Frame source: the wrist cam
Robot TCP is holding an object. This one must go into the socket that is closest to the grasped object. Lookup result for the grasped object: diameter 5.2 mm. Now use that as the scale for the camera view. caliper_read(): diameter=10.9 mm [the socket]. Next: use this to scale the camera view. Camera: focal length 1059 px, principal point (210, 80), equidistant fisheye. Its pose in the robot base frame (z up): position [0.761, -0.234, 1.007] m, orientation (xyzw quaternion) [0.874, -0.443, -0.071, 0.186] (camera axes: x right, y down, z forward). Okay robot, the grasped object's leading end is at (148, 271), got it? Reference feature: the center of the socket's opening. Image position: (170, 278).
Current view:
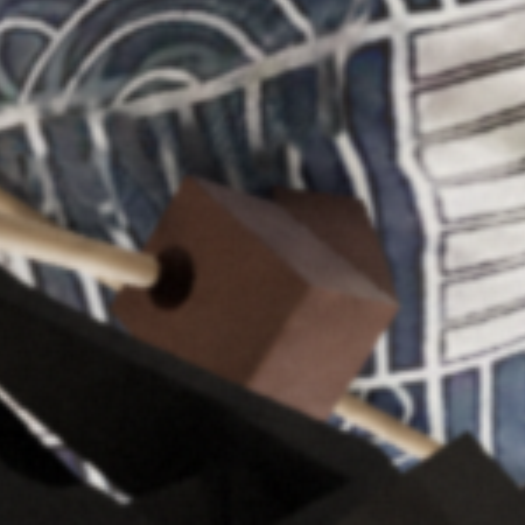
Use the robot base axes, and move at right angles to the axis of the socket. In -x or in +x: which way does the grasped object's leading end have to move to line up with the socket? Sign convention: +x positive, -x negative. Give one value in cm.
+0.2
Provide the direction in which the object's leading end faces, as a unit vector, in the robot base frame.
[-0.10, -0.83, -0.55]
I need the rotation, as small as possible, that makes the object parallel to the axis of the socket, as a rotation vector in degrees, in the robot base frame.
[-5, -3, 5]
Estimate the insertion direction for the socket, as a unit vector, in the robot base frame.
[0.00, -0.88, -0.48]
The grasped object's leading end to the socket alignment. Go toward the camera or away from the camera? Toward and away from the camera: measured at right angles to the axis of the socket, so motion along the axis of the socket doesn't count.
toward
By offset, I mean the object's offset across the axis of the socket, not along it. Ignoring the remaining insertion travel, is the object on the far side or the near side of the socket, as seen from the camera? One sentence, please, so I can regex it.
It is on the far side.
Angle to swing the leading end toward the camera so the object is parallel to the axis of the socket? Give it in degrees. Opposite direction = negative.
+7.5
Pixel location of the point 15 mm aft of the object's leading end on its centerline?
(86, 254)
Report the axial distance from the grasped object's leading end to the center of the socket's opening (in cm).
0.2
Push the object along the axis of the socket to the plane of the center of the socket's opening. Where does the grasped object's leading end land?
(159, 274)
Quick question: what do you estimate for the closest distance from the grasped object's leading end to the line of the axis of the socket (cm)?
0.3
